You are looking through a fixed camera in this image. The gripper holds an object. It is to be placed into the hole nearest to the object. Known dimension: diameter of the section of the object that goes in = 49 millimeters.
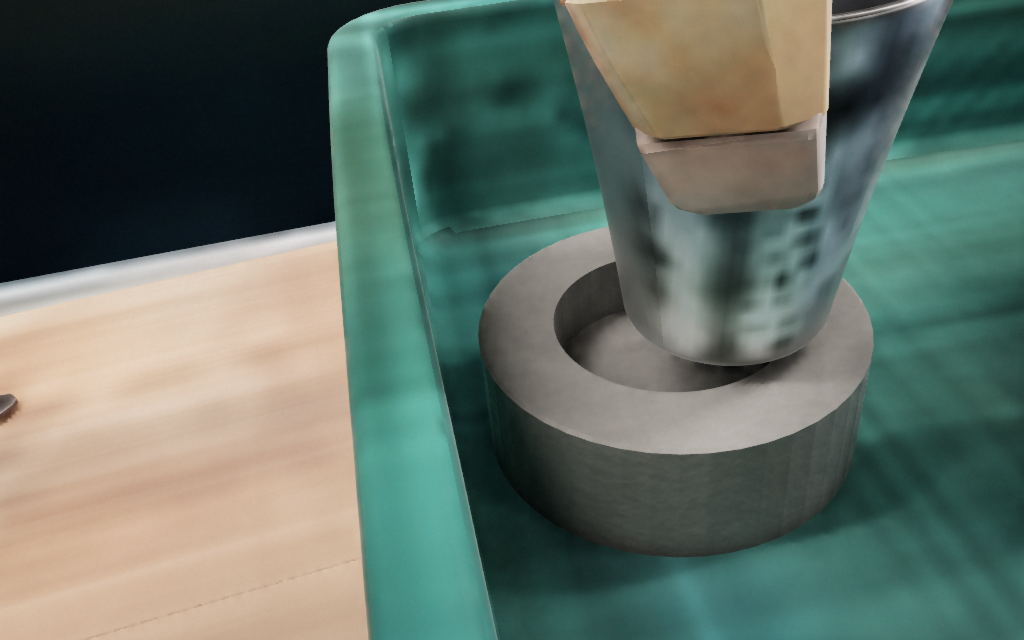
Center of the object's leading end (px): (723, 307)
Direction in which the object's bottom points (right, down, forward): [0.08, 0.80, 0.60]
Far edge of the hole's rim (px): (674, 253)
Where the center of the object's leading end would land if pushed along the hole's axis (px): (722, 323)
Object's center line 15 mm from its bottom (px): (727, 251)
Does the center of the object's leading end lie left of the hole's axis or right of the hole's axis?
Right
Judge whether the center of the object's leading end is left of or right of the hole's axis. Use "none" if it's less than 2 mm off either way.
Right
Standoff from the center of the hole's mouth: 5 mm
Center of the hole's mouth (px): (669, 316)
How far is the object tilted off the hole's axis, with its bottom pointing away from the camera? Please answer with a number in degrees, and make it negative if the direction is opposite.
+1
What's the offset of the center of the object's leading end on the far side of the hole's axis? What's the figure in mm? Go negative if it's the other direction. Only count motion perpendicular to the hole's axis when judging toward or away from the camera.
-2
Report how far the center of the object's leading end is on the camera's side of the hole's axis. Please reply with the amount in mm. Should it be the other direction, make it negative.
+2
